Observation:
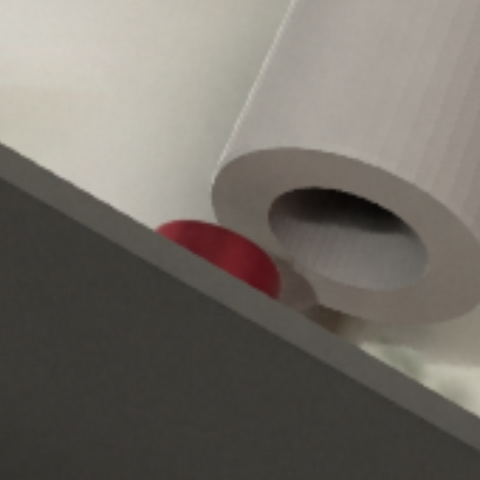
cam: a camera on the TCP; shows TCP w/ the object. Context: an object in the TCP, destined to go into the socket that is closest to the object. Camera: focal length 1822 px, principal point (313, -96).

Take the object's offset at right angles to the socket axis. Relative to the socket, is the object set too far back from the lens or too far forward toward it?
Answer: Too far back from the lens, 3.6 mm.

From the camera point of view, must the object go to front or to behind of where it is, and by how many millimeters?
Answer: To front, 3.6 mm

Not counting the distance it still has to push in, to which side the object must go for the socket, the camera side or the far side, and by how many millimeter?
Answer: To the camera side, 3.6 mm.

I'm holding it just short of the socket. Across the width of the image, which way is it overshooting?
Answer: To the left.
